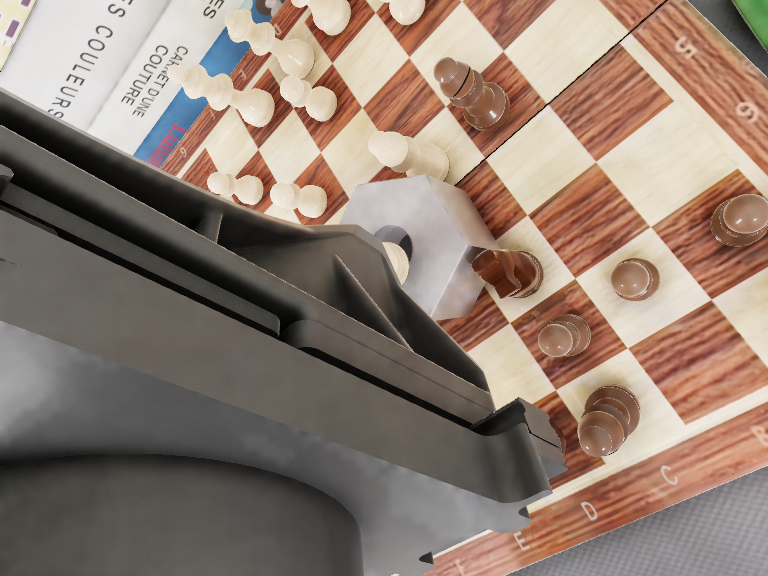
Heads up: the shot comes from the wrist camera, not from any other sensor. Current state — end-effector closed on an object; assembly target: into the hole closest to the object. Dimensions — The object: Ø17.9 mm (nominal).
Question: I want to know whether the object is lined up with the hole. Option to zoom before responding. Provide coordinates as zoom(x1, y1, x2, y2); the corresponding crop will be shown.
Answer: zoom(330, 220, 480, 370)
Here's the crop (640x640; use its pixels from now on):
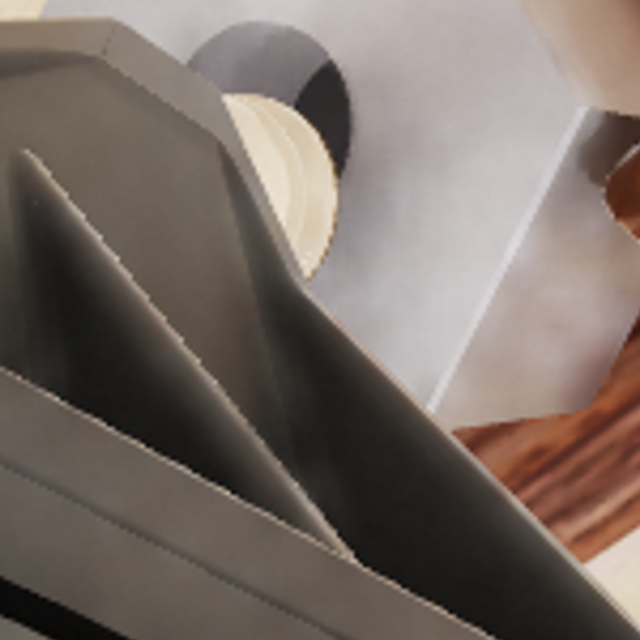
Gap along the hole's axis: 0.59 cm
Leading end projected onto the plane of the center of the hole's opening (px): (283, 207)
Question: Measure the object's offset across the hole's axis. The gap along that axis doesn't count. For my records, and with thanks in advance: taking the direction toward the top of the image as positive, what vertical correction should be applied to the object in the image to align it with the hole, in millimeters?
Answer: +6.5 mm
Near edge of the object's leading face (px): (339, 214)
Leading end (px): (248, 205)
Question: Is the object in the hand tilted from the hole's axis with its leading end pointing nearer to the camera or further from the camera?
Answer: Nearer
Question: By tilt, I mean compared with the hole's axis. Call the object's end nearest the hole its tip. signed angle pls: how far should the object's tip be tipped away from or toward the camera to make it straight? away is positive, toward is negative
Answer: +3.9°
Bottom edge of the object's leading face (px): (235, 312)
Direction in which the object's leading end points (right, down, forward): [0.57, 0.06, 0.82]
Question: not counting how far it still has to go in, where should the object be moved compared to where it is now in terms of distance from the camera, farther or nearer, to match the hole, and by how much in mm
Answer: farther, 3.3 mm
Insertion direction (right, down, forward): [0.51, 0.00, 0.86]
